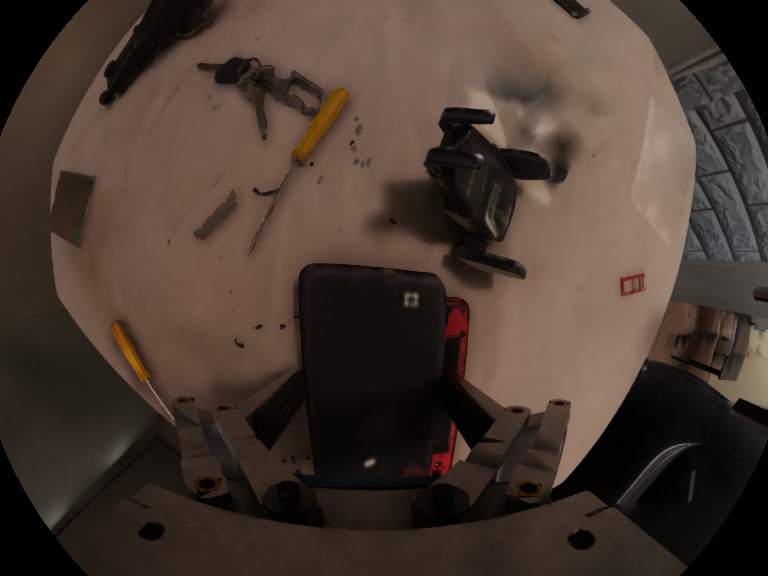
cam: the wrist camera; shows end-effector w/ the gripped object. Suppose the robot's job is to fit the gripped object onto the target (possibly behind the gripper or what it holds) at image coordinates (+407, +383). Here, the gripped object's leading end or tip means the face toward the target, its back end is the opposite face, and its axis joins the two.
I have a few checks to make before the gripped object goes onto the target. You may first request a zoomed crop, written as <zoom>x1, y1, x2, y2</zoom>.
<zoom>210, 236, 550, 576</zoom>
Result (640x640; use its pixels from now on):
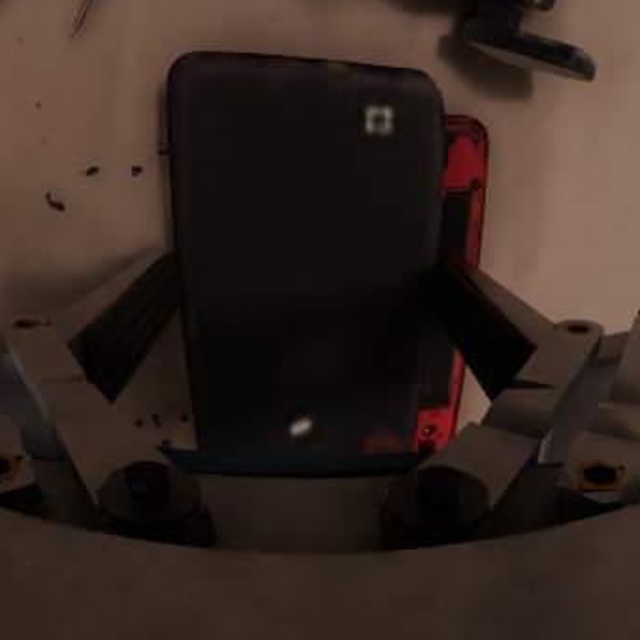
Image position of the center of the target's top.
(371, 278)
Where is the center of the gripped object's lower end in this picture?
(304, 318)
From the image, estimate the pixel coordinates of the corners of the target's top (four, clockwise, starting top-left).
(260, 122), (485, 123), (459, 394), (268, 401)
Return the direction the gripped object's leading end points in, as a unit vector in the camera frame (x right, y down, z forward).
[-0.02, -0.10, 0.99]
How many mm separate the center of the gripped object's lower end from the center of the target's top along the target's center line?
14.1 mm
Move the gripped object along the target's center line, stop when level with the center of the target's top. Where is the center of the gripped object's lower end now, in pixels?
(304, 299)
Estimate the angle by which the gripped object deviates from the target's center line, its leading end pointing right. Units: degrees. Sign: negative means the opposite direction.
1
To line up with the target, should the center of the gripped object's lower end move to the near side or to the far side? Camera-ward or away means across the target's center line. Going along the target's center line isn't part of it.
near side
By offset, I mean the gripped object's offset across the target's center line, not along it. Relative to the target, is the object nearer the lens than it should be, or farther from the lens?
Farther
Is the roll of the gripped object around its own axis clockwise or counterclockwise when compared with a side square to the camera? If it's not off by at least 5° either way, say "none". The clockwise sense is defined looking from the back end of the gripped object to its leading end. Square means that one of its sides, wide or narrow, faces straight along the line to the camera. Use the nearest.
none
